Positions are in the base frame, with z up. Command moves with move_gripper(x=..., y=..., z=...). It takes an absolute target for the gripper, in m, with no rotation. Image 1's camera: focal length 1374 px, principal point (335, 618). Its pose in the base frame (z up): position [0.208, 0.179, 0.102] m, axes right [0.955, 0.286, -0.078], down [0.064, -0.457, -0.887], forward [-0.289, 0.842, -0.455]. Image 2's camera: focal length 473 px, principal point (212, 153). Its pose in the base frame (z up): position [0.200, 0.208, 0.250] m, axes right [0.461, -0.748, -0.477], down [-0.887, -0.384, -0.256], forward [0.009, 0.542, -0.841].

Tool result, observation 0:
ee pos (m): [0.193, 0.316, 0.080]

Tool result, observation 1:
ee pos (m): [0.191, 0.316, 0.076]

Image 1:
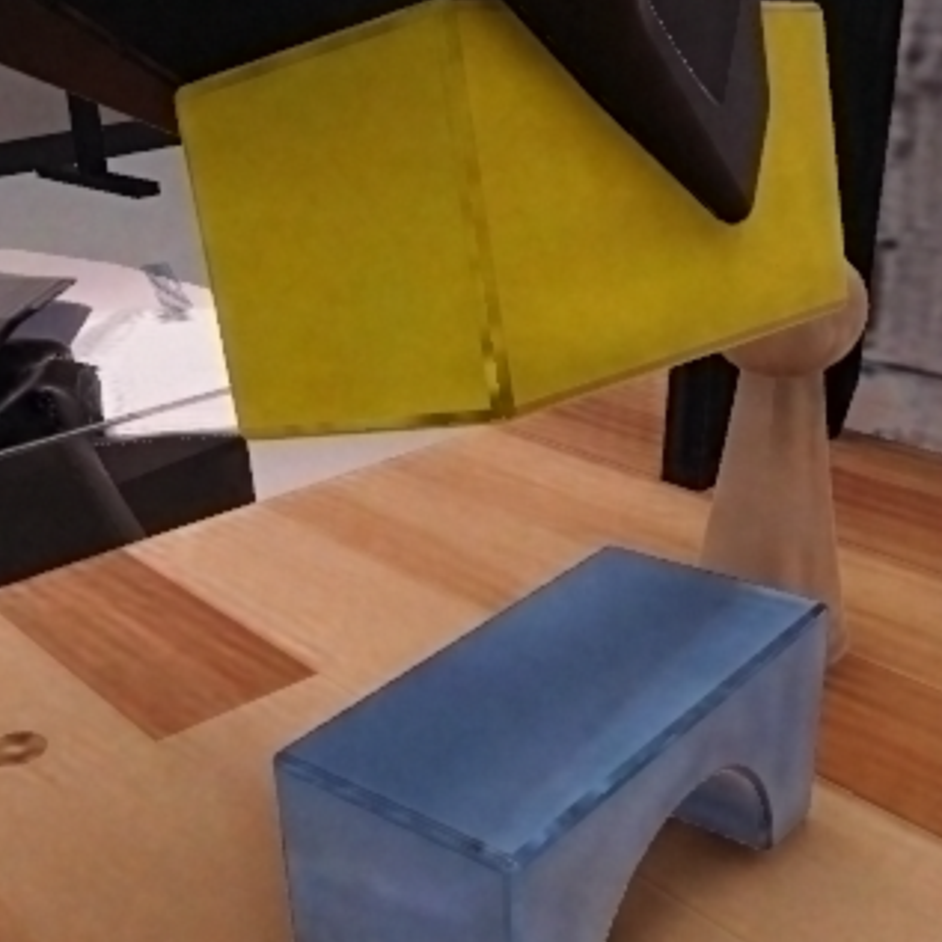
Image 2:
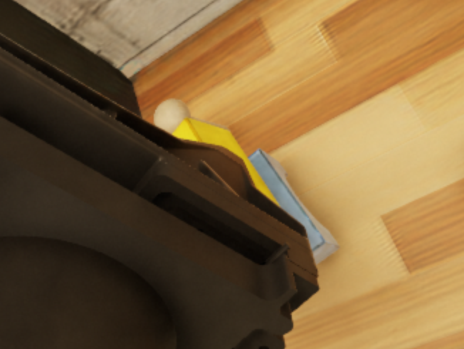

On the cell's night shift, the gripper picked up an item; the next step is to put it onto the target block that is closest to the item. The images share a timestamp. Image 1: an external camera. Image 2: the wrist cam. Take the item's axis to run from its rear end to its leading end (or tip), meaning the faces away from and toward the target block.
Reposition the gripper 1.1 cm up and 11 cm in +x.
move_gripper(x=0.301, y=0.316, z=0.087)

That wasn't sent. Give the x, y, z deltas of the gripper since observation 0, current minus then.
[-0.002, 0.000, -0.004]
